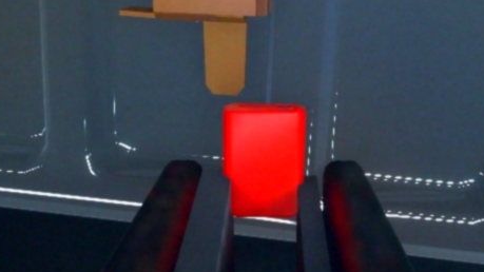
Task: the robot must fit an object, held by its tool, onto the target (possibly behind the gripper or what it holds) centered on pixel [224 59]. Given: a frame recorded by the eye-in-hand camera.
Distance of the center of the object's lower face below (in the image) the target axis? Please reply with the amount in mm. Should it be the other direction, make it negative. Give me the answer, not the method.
9.0
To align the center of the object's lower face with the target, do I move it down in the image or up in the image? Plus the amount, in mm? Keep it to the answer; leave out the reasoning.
up, 9.0 mm
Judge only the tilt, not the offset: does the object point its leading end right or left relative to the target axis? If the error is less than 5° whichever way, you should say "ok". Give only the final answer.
left
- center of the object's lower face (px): (264, 154)
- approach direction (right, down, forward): [0.14, -0.32, 0.94]
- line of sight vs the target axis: 16°
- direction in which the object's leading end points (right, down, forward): [0.00, -0.30, 0.95]
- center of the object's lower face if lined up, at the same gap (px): (216, 66)
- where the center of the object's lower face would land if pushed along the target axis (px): (269, 142)
